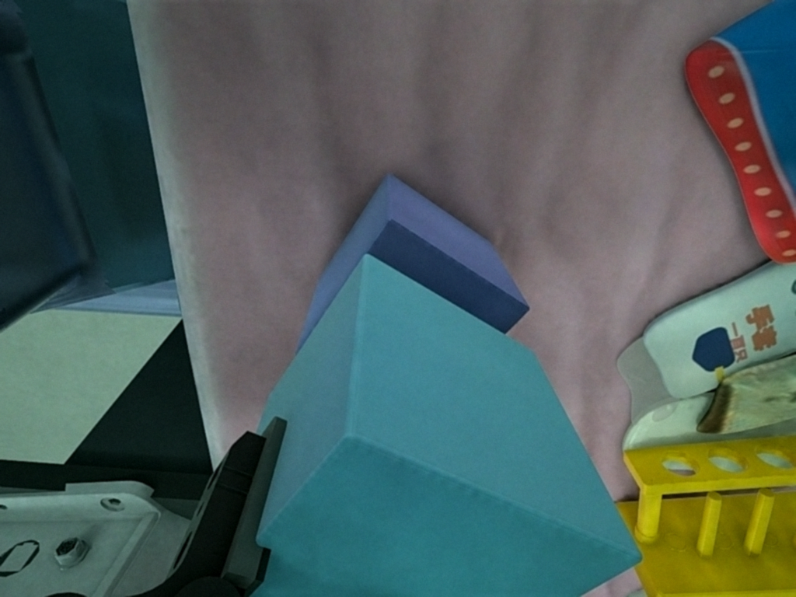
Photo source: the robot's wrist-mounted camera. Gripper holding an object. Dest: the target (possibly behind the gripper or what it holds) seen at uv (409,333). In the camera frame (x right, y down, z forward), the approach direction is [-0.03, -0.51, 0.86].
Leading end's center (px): [398, 373]
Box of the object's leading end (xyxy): [268, 251, 534, 460]
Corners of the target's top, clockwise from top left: [389, 216], [532, 309], [424, 418], [292, 356]
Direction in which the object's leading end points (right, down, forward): [-0.03, -0.50, 0.86]
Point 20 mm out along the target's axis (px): [412, 366]

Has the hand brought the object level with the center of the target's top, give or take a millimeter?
No
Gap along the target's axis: 17.9 mm
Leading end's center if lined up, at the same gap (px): [412, 362]
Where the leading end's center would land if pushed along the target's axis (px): [396, 344]

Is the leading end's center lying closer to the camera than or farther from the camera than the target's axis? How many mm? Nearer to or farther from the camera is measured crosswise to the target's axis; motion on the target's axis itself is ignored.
Farther, 4.9 mm

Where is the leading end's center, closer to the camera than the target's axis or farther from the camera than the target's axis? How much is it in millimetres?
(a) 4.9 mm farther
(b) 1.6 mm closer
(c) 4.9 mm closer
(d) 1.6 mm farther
a

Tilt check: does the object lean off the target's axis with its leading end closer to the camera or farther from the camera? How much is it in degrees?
0°
